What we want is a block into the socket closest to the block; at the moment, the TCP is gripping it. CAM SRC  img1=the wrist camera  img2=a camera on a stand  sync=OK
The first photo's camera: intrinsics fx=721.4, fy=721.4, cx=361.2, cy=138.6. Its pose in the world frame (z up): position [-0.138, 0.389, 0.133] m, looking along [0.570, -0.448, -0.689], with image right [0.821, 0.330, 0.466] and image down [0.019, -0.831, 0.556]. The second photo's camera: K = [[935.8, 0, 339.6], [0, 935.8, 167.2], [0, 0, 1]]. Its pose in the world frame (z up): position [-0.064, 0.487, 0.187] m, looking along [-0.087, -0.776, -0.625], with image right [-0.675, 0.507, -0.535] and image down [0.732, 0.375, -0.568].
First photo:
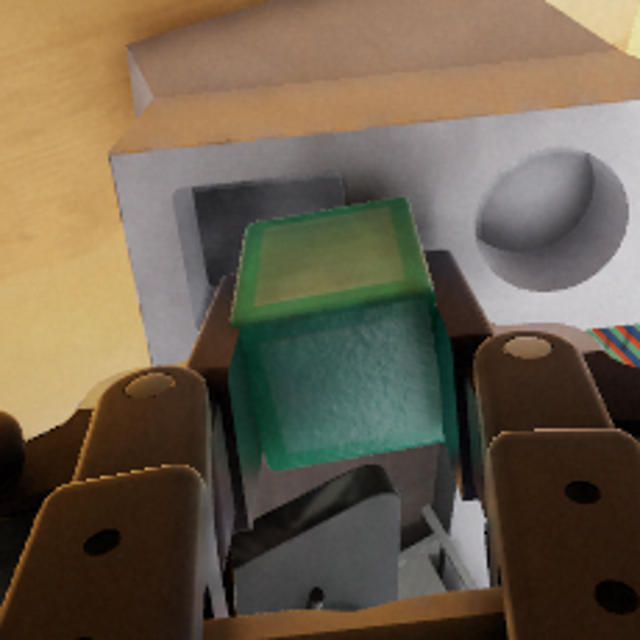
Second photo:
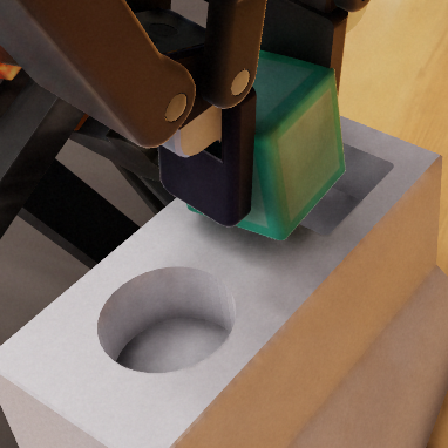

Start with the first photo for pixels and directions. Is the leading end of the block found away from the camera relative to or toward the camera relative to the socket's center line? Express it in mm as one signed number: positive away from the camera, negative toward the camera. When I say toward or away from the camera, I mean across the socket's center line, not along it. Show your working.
The first photo: leading end at (339, 274), socket at (267, 254)
The second photo: leading end at (268, 190), socket at (313, 177)
Let g be the gap along the axis, d the offset away from the first photo's camera, and s the offset to the right in the first photo
s ≈ 13.0 mm
In the first photo it looks 2.1 mm out along the axis: 0.44 g + 0.89 d - 0.1 s = 2.1
In the second photo it looks -2.5 mm out along the axis: 0.76 g + 0.47 d - 0.46 s = -2.5
Solving: g = 3.2 mm, d = 2.2 mm
=> 2.2

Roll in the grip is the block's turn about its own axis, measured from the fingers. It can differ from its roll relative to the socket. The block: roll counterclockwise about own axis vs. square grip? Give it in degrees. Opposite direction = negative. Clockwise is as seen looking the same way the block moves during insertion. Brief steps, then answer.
Across its leading end, its midline runs from (260, 288) to (417, 260)
Square in the fingers, that would run from (259, 282) to (418, 266)
So it's rolled about 5° counterclockwise
=> 5

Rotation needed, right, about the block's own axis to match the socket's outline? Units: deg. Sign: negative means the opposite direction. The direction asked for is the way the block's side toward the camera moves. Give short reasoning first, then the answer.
Across its leading end, its midline runs from (260, 288) to (417, 260)
Matched to the socket, that would run from (259, 282) to (418, 265)
So it's rolled about 4° left
=> 4

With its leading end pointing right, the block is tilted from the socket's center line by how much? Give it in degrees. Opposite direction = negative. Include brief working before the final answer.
Leading end at (339, 274)
20 mm back along its center line: (344, 345)
If it were straight, that would be at (344, 336)
The difference has a component of 0.5 px right
At about 6.54 px/mm, that's 0.5 / 6.54 = 0.1 mm
Its tail end leans asin(0.1 / 20) = 0° that way
=> 0

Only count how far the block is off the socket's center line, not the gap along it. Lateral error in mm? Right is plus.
13.0 mm

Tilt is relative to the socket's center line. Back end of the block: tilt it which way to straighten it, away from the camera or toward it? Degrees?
Toward the camera, 5°

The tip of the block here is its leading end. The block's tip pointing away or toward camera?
toward
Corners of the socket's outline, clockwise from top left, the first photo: (170, 189), (341, 170), (356, 314), (196, 332)
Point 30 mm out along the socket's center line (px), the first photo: (254, 349)
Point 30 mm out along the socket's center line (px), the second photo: (307, 76)
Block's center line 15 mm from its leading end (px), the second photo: (258, 139)
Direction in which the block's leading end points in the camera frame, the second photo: [0.09, 0.79, 0.60]
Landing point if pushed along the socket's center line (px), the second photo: (269, 201)
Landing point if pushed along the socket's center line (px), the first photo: (338, 265)
